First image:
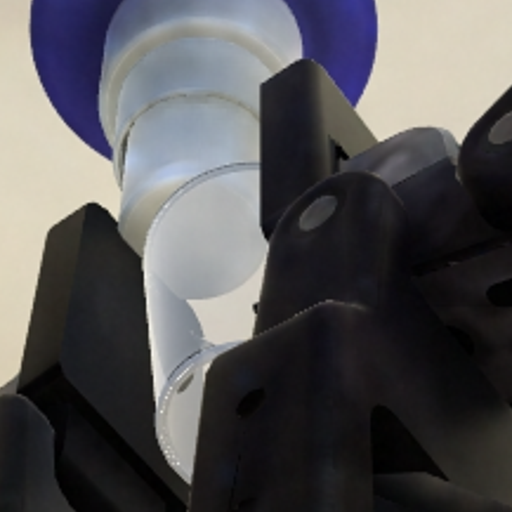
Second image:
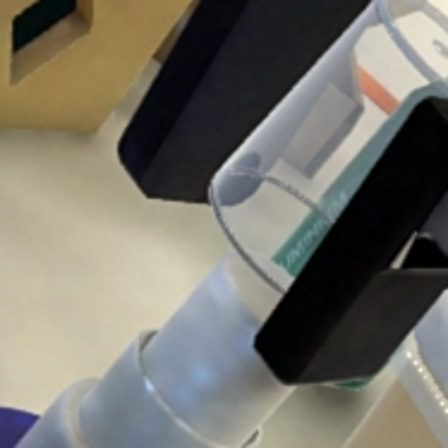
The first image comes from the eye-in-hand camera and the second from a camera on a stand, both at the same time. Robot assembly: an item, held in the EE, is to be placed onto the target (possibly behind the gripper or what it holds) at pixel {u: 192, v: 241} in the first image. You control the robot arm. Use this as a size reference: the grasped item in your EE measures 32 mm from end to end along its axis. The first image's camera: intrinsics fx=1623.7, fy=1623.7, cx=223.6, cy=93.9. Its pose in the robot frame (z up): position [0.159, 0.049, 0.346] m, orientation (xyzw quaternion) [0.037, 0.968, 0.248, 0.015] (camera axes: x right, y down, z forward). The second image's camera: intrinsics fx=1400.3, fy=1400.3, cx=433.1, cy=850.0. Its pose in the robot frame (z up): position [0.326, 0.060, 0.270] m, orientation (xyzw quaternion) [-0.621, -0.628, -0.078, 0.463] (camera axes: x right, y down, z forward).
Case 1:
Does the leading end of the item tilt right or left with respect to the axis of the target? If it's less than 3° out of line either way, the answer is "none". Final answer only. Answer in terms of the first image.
none
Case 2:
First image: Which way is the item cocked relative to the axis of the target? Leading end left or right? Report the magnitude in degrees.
right, 1°
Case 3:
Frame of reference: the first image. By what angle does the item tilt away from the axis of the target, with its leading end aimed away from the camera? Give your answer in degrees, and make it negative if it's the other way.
4
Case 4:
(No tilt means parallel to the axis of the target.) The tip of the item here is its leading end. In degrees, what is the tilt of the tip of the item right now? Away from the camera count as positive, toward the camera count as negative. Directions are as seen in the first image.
+4°
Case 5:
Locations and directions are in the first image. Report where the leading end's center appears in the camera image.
(256, 261)
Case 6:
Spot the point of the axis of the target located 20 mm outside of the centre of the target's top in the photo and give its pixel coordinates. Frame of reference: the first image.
(187, 348)
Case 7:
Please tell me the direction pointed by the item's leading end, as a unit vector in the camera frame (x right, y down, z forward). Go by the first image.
[0.03, -0.41, 0.91]
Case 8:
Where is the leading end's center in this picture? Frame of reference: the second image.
(293, 247)
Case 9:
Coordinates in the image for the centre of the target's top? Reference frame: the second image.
(279, 299)
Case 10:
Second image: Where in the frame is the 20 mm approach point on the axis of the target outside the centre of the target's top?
(381, 185)
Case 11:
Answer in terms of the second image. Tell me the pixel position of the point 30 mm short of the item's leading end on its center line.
(436, 58)
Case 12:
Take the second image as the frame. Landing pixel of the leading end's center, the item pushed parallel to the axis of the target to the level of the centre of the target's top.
(277, 266)
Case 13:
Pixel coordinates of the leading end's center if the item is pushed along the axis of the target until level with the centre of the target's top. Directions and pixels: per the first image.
(256, 244)
